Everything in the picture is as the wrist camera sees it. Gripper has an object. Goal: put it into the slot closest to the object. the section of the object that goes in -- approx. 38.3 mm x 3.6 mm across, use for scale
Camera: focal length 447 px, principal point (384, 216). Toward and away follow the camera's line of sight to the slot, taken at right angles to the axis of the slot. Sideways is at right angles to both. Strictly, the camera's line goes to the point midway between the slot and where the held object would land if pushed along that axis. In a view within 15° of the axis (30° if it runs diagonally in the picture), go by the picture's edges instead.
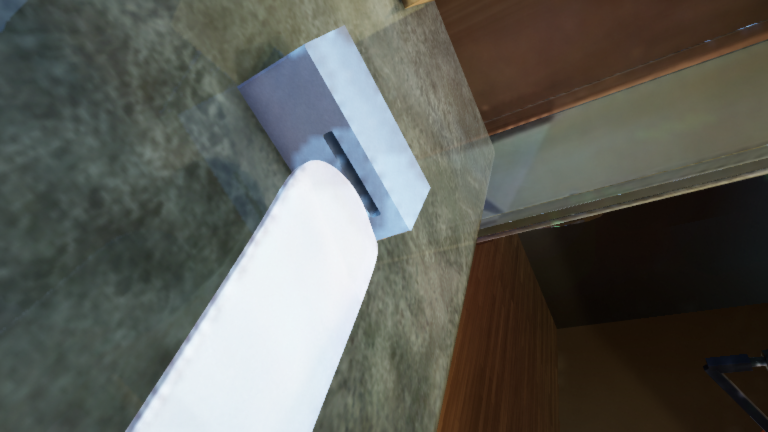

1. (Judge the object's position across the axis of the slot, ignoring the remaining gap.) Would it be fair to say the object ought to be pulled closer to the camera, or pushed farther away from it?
pushed
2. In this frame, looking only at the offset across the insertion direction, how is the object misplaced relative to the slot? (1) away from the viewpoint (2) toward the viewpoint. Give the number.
2
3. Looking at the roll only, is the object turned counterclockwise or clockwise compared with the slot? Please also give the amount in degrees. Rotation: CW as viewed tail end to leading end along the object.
counterclockwise, 1°
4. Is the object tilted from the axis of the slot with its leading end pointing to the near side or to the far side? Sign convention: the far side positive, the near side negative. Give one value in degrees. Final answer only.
7
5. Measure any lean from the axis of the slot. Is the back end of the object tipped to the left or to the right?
right
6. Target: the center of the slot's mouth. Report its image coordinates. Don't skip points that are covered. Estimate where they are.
(352, 176)
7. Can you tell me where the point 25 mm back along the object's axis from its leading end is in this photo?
(331, 232)
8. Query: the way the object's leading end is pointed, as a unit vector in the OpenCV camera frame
[0.17, -0.48, 0.86]
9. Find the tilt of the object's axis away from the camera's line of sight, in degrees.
29°
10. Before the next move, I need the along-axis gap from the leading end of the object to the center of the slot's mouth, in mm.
30.2 mm
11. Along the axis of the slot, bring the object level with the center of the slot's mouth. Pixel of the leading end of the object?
(380, 155)
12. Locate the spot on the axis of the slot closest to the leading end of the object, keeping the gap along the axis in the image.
(322, 215)
